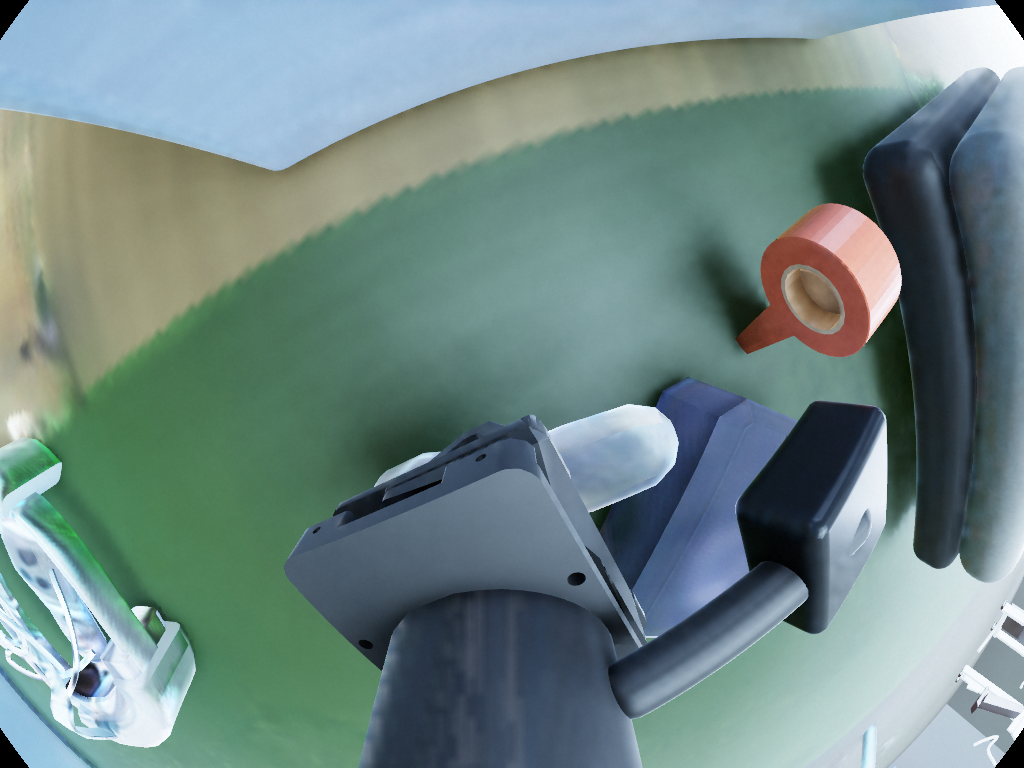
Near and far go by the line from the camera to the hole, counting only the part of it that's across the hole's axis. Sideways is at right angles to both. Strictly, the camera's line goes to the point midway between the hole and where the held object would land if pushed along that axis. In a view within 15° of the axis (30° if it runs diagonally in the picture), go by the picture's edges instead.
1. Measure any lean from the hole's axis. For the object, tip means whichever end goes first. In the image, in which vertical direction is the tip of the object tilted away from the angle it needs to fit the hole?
Down
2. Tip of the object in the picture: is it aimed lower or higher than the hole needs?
lower
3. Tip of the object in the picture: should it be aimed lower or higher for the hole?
higher
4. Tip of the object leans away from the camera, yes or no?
No
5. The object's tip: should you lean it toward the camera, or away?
away
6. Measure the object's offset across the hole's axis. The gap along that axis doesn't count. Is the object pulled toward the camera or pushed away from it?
pulled
